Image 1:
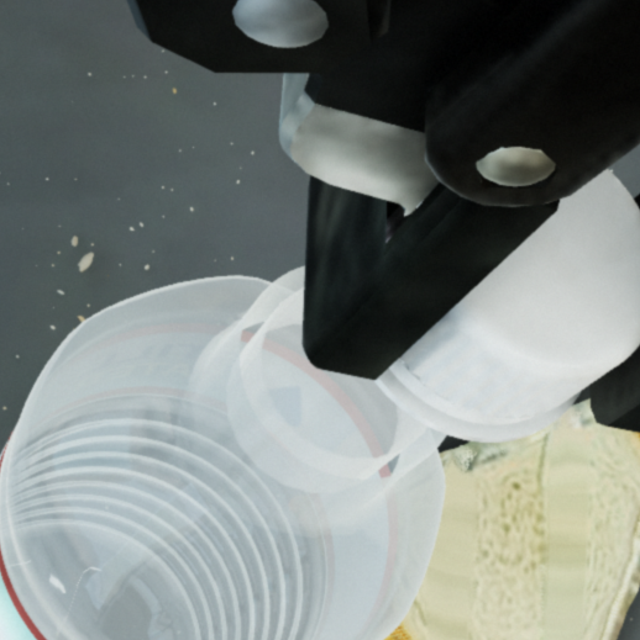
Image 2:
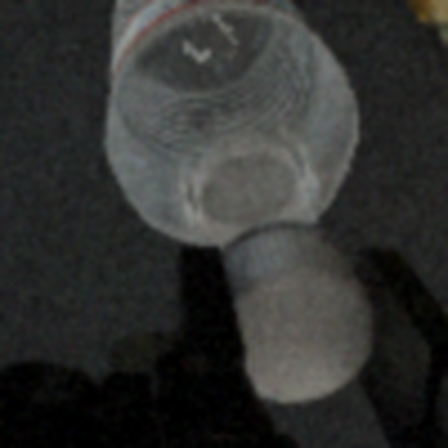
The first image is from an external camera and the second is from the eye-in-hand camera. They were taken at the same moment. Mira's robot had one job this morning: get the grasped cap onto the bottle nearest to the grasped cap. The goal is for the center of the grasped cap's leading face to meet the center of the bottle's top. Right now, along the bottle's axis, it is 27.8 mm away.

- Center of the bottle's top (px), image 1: (353, 368)
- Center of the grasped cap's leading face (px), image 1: (468, 314)
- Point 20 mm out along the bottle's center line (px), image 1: (421, 301)
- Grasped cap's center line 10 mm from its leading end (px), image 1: (515, 272)
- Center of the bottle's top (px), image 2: (252, 205)
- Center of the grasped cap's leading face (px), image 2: (280, 290)
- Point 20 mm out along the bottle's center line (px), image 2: (265, 248)
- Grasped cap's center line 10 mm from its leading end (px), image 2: (290, 317)
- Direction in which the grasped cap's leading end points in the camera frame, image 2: [0.01, -0.35, 0.94]
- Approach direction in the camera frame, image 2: [0.04, -0.36, 0.93]
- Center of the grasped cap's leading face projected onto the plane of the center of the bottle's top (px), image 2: (260, 225)
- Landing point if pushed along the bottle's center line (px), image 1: (367, 405)

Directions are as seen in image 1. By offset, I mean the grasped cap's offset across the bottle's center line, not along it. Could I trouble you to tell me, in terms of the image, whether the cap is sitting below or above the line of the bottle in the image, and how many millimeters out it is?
Below, 4.3 mm

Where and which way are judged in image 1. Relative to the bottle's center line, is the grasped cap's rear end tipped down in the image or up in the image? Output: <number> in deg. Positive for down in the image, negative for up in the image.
-1

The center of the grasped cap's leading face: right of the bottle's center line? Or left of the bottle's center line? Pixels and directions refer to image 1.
Right

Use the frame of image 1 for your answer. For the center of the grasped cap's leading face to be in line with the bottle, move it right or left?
Left

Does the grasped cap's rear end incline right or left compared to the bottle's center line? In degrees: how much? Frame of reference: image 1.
1° right
